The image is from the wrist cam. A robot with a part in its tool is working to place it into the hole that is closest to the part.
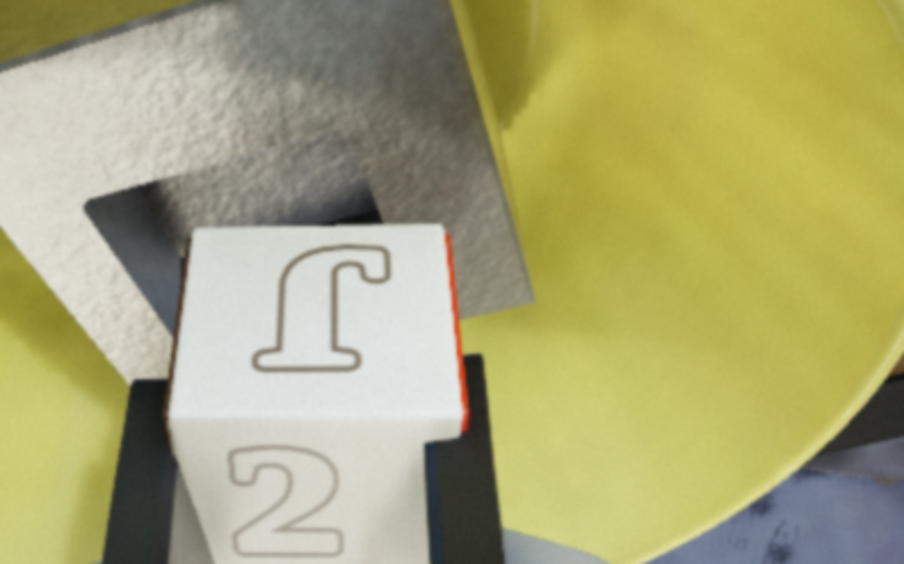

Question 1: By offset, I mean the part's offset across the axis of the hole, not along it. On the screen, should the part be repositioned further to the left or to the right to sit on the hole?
It should be repositioned further to the left.
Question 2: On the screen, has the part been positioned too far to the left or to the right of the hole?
It has been positioned too far to the right.
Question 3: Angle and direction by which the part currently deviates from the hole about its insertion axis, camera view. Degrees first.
16.5° clockwise
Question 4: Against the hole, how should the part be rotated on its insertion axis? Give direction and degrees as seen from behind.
Anticlockwise 16.5°
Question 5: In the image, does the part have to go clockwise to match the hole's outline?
No.
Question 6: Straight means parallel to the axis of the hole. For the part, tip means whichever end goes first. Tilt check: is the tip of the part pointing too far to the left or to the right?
right
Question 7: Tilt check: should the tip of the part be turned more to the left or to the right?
left
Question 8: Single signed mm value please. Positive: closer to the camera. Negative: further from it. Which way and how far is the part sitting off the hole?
5.2
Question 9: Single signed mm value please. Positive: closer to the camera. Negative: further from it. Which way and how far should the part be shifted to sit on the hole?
-5.2
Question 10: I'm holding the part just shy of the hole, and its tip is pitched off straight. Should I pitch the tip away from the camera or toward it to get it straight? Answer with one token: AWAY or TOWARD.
TOWARD
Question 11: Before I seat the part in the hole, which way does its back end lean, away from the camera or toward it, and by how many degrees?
Toward the camera, by 7.2 degrees.
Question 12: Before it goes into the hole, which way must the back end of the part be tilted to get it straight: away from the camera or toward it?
The back end must be tilted 7.2° away from the camera.
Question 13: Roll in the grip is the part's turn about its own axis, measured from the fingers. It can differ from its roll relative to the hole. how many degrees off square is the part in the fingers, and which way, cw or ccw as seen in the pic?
7.0° cw
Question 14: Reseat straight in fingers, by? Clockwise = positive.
-7.0°
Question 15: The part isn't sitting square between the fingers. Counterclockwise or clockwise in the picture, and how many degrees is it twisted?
Clockwise, 7.0°
